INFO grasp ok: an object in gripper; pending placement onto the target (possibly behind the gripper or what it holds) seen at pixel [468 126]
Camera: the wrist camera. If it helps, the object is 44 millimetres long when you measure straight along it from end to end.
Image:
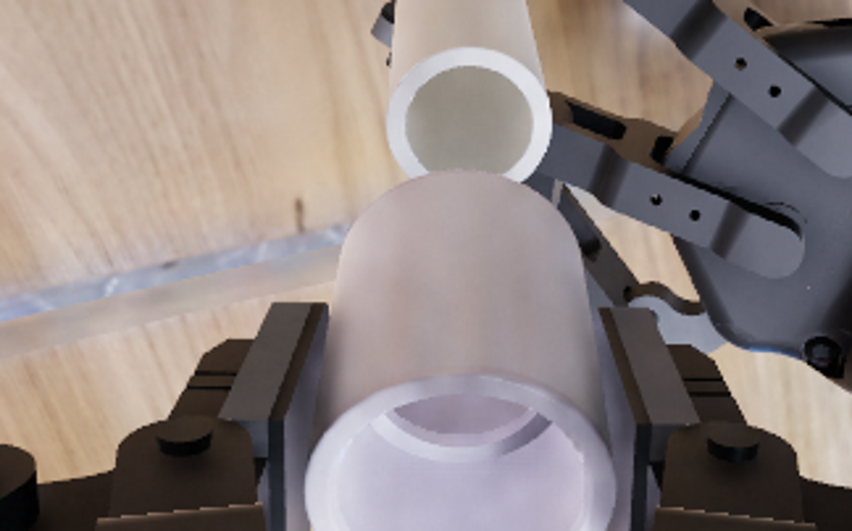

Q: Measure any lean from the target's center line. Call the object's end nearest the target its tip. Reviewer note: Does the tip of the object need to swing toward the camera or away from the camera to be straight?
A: The tip needs to swing 2.8° away from the camera.
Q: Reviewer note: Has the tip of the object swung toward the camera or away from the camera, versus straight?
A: The tip has swung 2.8° toward the camera.
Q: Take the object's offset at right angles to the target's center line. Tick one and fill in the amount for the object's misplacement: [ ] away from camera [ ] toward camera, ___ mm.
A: Away from camera, 8 mm
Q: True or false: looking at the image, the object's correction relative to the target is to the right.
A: True
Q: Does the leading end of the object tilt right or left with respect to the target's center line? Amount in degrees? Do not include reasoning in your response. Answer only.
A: 1.3 degrees right
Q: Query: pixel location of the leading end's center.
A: (460, 274)
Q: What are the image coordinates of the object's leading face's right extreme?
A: (582, 269)
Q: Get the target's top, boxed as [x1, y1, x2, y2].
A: [386, 49, 550, 200]
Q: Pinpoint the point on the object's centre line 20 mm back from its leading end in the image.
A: (460, 363)
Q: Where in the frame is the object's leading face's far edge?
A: (466, 371)
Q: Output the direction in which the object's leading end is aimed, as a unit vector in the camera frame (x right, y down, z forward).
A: [-0.03, -0.48, 0.87]
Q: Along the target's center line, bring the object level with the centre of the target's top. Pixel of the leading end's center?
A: (456, 169)
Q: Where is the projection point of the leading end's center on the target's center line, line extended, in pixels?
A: (475, 226)
